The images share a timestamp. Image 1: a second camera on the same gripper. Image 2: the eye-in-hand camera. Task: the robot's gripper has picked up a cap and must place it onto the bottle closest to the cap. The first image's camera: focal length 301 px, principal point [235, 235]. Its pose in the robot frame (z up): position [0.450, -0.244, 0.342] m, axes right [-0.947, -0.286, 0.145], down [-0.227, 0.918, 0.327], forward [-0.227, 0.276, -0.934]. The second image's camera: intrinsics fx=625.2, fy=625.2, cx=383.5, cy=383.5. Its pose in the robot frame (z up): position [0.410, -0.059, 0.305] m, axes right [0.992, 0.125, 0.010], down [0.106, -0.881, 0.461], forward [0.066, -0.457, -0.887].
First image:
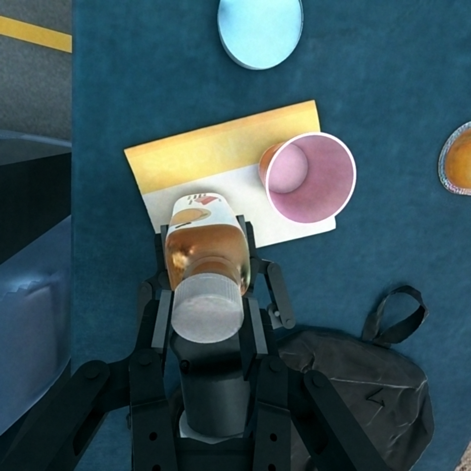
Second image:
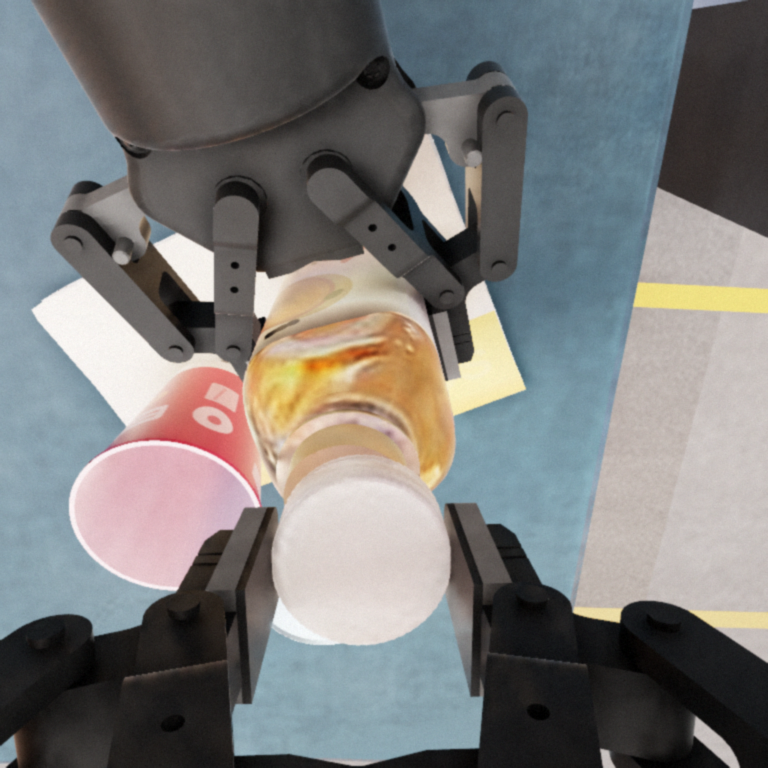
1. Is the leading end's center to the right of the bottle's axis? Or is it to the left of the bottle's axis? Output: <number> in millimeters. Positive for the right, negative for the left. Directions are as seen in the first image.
-3
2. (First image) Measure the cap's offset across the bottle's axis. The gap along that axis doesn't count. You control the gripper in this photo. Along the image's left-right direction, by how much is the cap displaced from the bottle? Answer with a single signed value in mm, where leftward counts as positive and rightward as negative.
+3 mm
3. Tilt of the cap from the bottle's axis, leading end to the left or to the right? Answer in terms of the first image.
Right
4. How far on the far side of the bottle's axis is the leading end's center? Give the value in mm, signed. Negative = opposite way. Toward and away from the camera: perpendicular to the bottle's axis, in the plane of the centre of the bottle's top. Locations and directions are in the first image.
-3
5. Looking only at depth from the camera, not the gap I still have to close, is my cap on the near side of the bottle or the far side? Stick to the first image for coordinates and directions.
It's on the near side.
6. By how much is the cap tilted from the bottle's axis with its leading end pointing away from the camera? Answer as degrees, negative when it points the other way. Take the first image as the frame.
-15
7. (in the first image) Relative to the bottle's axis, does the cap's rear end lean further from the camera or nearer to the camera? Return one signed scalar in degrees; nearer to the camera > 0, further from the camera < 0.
-15
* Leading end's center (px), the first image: [207, 297]
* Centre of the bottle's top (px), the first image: [212, 292]
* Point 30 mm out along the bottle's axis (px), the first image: [216, 321]
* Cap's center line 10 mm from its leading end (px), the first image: [207, 311]
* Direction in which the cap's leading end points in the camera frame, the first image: [-0.07, -0.57, 0.82]
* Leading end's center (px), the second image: [361, 531]
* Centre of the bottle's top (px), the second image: [347, 499]
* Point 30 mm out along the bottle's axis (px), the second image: [341, 589]
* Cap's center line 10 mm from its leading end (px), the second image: [361, 551]
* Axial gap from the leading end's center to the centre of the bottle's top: 10 mm
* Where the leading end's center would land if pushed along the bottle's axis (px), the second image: [362, 505]
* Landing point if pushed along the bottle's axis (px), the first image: [206, 289]
